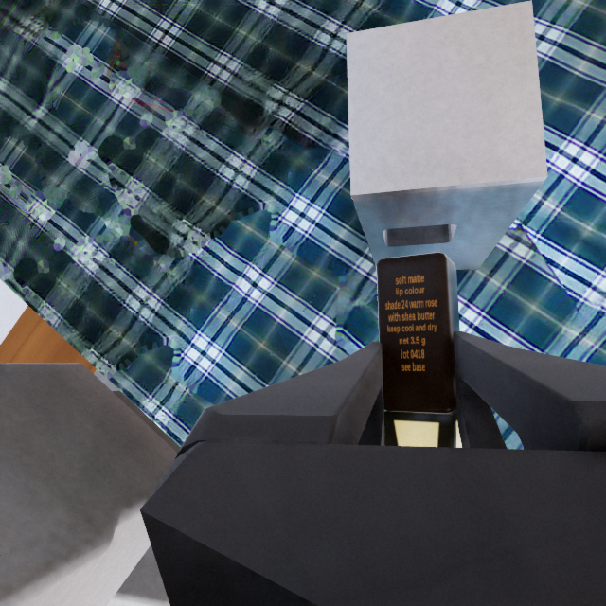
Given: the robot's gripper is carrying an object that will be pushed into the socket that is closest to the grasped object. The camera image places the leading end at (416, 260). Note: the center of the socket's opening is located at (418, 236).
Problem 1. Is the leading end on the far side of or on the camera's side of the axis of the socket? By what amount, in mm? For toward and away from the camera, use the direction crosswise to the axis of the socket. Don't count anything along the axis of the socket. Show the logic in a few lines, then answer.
Leading end at (416, 260), socket at (418, 236)
Gap along the axis ≈ 7.9 mm
Pushed straight in, it lands at (415, 233)
Its miss has a component of 3.3 px towards the camera
Scale that way ≈ 0.92 px/mm
Offset = 3.3 / 0.92 = 3.6 mm
Final answer: 3.6 mm to the camera's side

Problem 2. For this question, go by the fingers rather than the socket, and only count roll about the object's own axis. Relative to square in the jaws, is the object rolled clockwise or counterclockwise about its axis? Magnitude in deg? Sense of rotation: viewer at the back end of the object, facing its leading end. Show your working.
Across its leading end, its midline runs from (384, 263) to (450, 256)
Square in the fingers, that would run from (383, 262) to (451, 258)
So it's rolled about 15° counterclockwise
Final answer: 15 degrees counterclockwise

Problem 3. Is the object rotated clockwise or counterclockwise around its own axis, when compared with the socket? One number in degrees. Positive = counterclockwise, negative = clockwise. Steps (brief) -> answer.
Across its leading end, its midline runs from (384, 263) to (450, 256)
Matched to the socket, that would run from (383, 262) to (451, 258)
So it's rolled about 14° counterclockwise
Final answer: +14

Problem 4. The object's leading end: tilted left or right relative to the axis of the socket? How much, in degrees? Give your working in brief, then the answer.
Leading end at (416, 260)
50 mm back along its center line: (425, 439)
If it were straight, that would be at (425, 439)
The difference has a component of 0.3 px left
At about 3.79 px/mm, that's 0.3 / 3.79 = 0.1 mm
Its back end leans asin(0.1 / 50) = 0° that way
Final answer: 0 degrees

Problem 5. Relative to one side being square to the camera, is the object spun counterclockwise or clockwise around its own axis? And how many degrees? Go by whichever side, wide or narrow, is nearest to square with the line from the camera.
13 degrees counterclockwise
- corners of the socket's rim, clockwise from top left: (382, 229), (457, 223), (451, 242), (385, 247)
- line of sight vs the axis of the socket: 75 degrees
